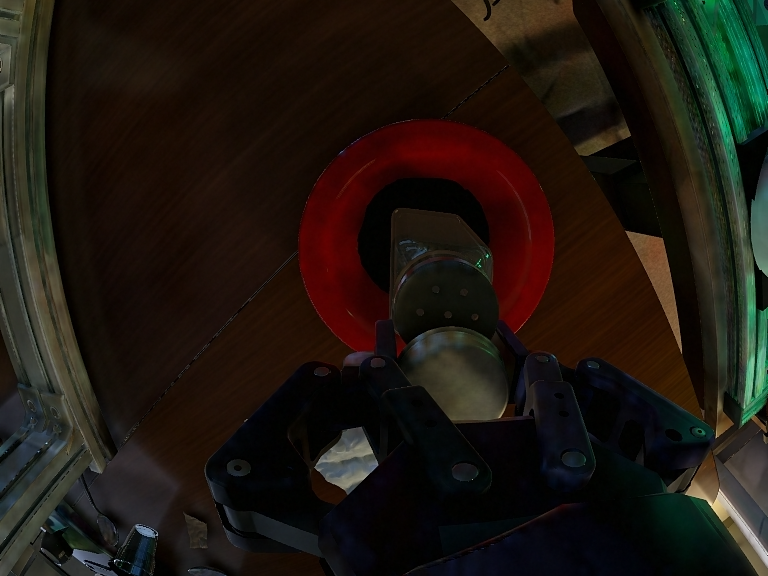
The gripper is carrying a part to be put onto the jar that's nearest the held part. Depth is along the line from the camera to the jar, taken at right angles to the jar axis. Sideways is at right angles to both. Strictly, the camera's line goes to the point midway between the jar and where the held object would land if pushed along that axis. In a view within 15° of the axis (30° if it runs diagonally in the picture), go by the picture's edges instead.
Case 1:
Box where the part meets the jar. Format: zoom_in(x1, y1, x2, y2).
zoom_in(300, 190, 590, 480)
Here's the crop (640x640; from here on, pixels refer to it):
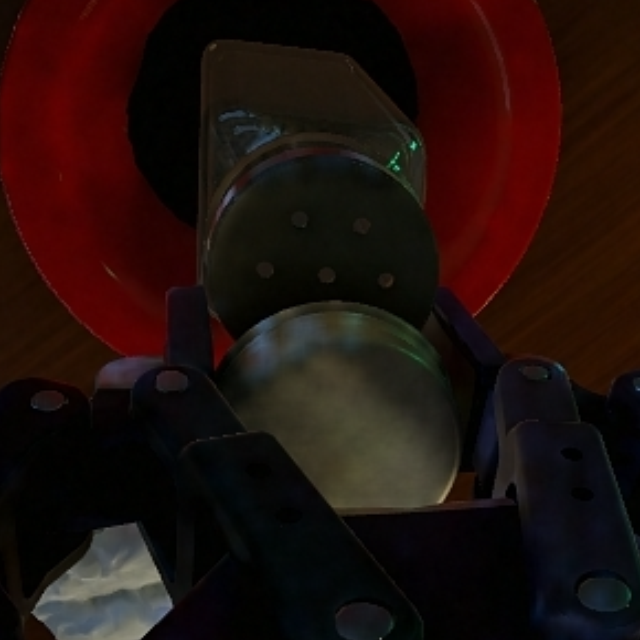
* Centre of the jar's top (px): (326, 276)
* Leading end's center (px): (331, 420)
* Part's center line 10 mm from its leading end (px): (341, 451)
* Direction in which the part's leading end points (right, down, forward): [-0.02, -0.31, 0.95]
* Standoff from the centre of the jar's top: 6 mm
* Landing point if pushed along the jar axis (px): (326, 404)
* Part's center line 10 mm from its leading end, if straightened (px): (340, 452)
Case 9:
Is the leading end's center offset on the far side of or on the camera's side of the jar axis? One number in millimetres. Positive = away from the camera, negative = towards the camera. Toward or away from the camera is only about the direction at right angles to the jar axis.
24
